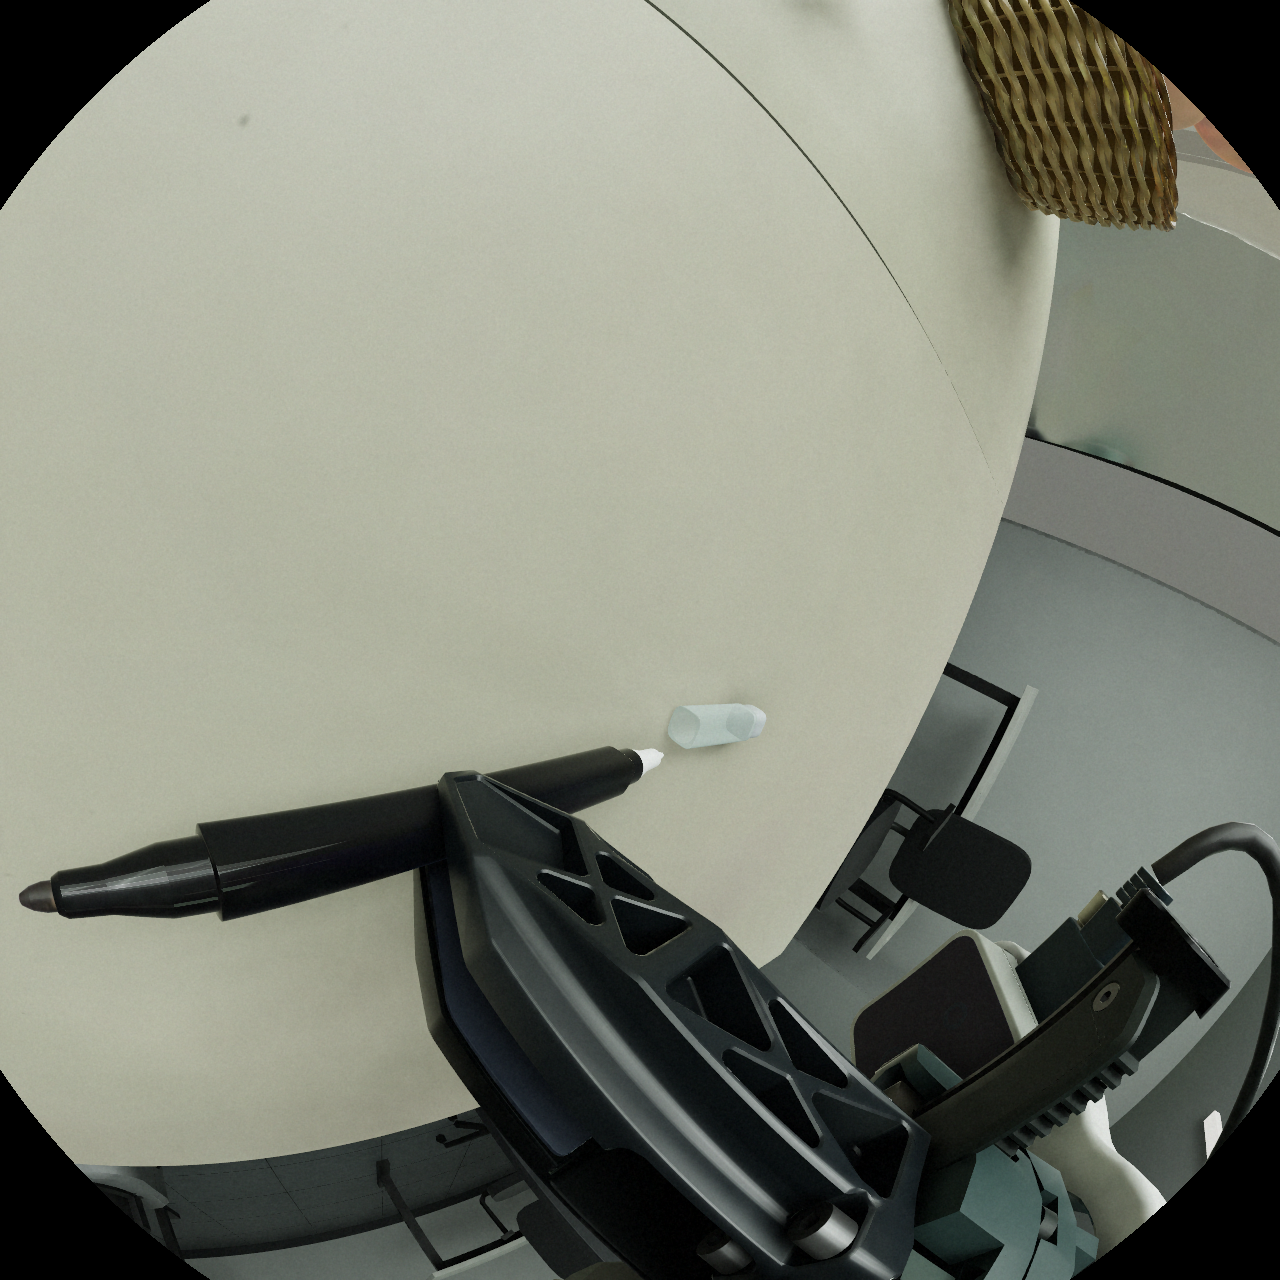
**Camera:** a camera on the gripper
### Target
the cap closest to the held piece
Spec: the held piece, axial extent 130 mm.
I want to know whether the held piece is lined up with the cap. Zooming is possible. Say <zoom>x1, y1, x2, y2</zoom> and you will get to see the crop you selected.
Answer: <zoom>570, 670, 750, 850</zoom>
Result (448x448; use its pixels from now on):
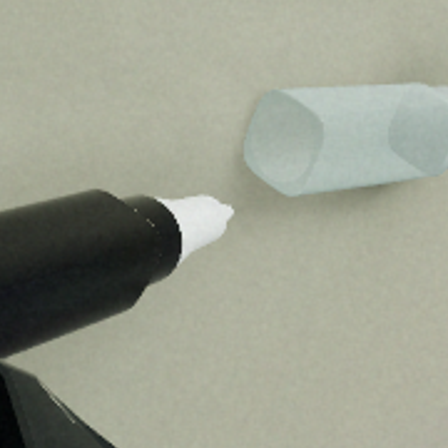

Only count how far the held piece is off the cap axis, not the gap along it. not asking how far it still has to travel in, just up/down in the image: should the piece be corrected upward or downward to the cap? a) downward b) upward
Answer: b

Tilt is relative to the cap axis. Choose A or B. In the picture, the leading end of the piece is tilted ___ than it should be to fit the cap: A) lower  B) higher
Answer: B

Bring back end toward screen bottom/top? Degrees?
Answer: Toward screen top, 5°

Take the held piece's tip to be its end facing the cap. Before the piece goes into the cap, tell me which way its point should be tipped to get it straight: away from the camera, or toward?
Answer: Toward

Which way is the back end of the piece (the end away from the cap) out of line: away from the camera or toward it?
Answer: Toward it

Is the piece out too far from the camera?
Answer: No

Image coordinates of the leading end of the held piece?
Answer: [229, 210]

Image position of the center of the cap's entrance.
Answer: [282, 142]

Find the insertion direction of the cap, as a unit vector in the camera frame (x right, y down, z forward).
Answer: [0.73, 0.06, 0.68]

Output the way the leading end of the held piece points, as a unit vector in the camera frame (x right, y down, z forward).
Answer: [0.49, 0.04, 0.87]

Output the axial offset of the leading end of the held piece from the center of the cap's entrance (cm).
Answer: 1.02 cm

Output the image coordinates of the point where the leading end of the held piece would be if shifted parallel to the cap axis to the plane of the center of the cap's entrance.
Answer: [295, 201]

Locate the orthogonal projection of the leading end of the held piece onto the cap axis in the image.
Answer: [216, 148]
